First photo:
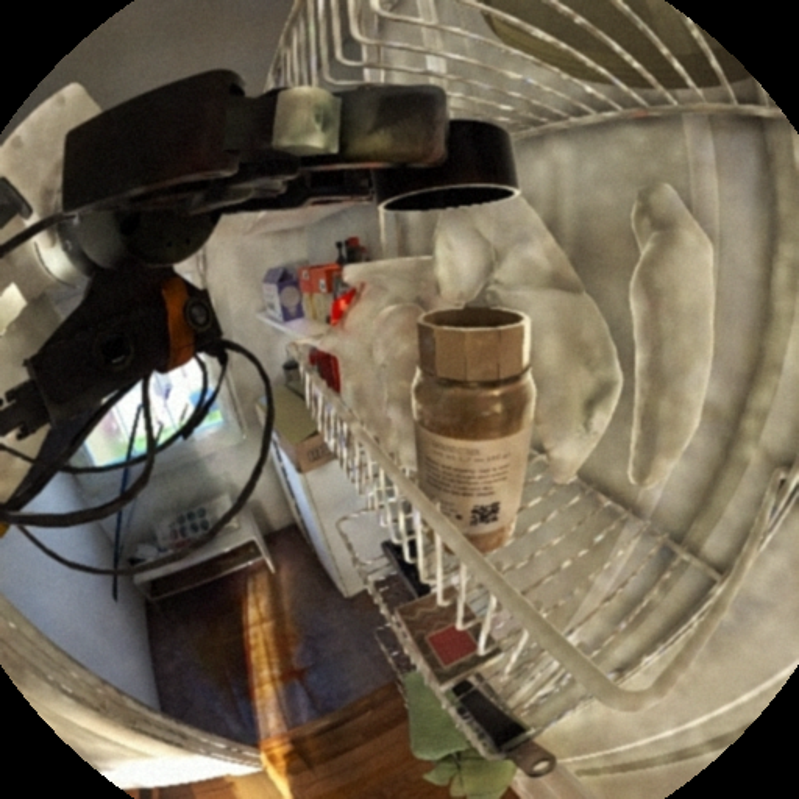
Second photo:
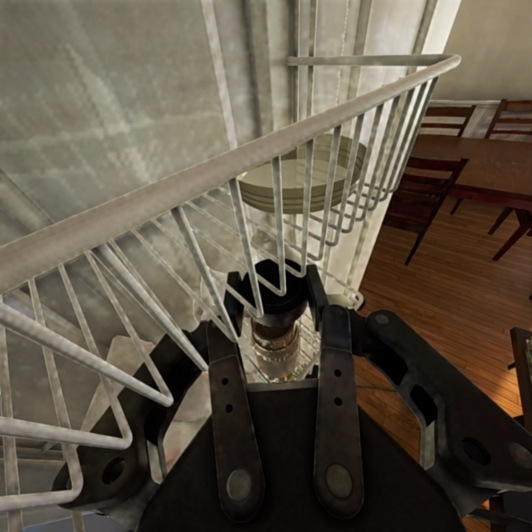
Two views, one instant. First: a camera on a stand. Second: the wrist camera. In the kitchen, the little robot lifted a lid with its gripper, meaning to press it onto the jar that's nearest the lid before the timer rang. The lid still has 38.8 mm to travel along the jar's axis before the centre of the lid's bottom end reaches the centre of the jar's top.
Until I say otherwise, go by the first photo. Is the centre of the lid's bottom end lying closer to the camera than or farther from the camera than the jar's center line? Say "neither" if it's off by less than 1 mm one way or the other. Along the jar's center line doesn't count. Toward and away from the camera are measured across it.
Closer
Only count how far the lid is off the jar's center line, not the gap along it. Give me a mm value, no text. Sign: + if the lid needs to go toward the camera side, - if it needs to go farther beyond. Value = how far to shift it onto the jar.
-5.1
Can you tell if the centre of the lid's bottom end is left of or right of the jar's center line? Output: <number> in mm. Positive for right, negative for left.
-6.0
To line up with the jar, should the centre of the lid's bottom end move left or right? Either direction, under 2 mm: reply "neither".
Right
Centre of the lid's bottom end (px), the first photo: (448, 199)
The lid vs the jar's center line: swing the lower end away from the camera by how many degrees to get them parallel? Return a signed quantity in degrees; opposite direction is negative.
1
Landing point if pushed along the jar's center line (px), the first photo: (455, 319)
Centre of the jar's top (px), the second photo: (272, 319)
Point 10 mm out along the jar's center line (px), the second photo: (271, 313)
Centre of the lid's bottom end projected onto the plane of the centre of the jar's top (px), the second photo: (279, 324)
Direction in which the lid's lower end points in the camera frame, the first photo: [0.15, 0.90, 0.41]
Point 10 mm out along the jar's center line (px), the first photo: (472, 286)
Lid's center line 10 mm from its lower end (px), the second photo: (275, 289)
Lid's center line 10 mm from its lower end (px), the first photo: (444, 170)
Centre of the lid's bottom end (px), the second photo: (276, 297)
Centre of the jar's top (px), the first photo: (473, 315)
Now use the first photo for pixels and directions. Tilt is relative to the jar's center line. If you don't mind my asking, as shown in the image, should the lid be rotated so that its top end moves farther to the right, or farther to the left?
Its top end should move 4° farther to the right.
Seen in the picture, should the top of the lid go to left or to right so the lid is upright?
right
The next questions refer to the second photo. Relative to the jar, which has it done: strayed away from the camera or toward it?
toward
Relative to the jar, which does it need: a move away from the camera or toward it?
away
